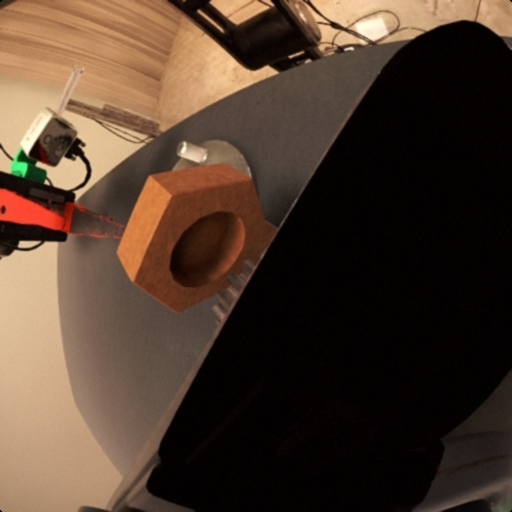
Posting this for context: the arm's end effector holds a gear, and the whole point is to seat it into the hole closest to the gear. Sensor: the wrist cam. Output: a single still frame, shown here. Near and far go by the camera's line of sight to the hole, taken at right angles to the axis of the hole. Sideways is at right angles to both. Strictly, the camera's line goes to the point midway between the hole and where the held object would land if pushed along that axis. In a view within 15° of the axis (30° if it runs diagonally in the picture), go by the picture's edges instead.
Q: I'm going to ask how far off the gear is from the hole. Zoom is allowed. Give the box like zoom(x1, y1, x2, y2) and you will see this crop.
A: zoom(160, 200, 350, 390)
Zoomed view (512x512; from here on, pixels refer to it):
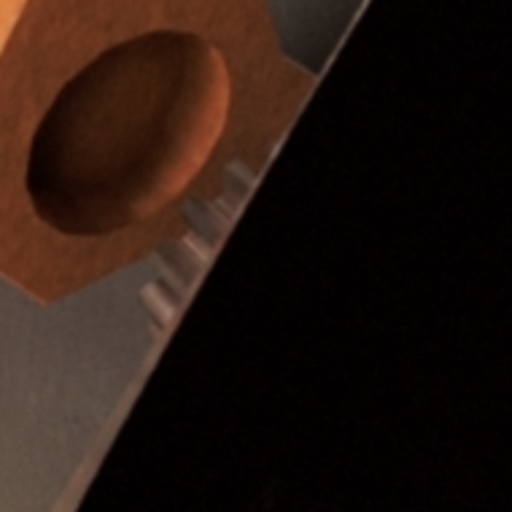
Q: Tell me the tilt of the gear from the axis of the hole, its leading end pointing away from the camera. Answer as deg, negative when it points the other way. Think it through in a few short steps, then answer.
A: If it were straight, the gear would be seen about 64° from end-on
It's seen about 59° from end-on
Its tail end leans 64 - 59 = 5° towards the camera, so its leading end points away from the camera
Answer: +5
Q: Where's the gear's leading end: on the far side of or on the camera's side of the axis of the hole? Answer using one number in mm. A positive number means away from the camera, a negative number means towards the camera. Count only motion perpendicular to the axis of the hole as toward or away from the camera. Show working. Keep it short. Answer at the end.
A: Leading end at (248, 246), hole at (135, 140)
Gap along the axis ≈ 27.3 mm
Pushed straight in, it lands at (152, 153)
Its miss has a component of 21.0 px away from the camera
Scale that way ≈ 3.44 px/mm
Offset = 21.0 / 3.44 = 6.1 mm
Answer: +6.1
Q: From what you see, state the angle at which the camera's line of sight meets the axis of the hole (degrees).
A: 51 degrees
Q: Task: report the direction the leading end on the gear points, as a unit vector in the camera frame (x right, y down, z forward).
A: [-0.62, -0.52, 0.58]
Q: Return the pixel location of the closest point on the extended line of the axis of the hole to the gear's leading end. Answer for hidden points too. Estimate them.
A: (234, 236)
